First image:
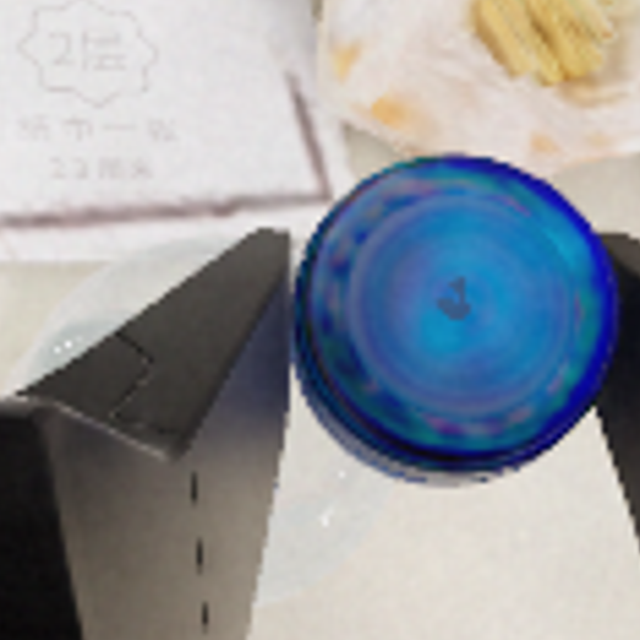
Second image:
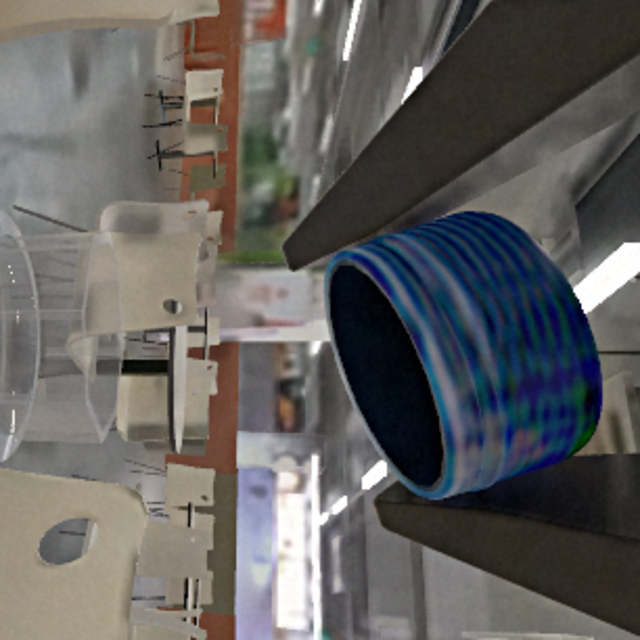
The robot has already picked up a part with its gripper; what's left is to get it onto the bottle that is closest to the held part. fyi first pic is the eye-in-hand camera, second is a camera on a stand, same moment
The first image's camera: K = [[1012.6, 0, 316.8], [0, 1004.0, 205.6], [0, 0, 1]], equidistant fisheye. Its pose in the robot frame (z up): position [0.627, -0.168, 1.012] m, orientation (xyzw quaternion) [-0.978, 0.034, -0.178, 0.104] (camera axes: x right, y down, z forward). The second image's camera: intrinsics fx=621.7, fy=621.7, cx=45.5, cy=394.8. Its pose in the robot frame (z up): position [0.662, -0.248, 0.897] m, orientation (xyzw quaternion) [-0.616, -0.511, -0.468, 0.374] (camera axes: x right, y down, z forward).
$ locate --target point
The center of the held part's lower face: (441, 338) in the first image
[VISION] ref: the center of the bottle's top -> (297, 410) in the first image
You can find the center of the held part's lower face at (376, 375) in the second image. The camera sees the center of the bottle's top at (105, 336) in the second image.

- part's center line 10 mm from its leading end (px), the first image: (454, 317)
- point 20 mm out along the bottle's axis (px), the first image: (352, 406)
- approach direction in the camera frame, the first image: [-0.34, 0.22, 0.91]
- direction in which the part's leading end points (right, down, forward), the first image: [-0.01, 0.34, 0.94]
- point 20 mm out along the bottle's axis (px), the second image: (270, 335)
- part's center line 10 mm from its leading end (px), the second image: (460, 348)
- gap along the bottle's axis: 33 mm
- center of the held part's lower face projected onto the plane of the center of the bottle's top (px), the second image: (115, 373)
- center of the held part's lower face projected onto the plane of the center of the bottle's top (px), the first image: (332, 361)
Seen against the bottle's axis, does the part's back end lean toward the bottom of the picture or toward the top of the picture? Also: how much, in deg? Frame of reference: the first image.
9° up
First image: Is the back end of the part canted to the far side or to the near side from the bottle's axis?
near side
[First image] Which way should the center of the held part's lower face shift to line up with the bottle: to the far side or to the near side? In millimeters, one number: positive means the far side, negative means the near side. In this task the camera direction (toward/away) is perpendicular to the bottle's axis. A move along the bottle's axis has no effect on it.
-6
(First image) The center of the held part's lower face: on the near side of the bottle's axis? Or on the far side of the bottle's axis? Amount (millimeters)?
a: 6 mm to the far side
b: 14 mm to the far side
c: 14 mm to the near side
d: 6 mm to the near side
a
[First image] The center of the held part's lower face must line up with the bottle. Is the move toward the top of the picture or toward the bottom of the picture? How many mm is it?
6 mm down
